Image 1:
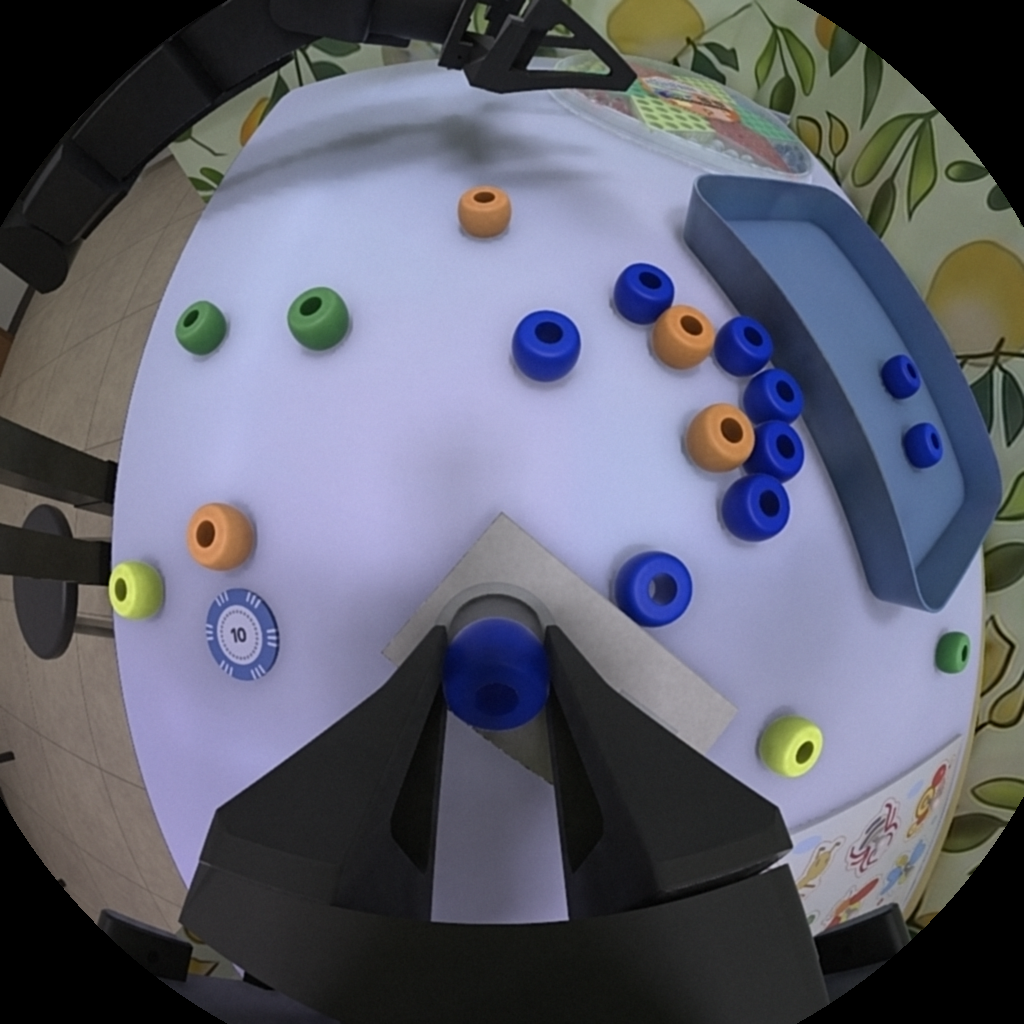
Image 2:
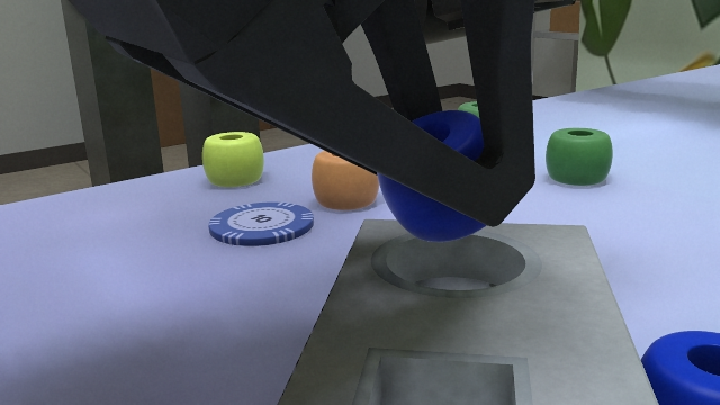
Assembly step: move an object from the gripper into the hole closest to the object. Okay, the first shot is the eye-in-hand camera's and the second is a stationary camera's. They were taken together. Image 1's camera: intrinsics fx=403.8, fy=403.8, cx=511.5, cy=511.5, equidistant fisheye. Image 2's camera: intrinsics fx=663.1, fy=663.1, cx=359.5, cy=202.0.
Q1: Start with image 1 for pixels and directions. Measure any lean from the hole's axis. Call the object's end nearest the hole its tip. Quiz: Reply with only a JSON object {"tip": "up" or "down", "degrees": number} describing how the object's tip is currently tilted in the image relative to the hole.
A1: {"tip": "up", "degrees": 25}
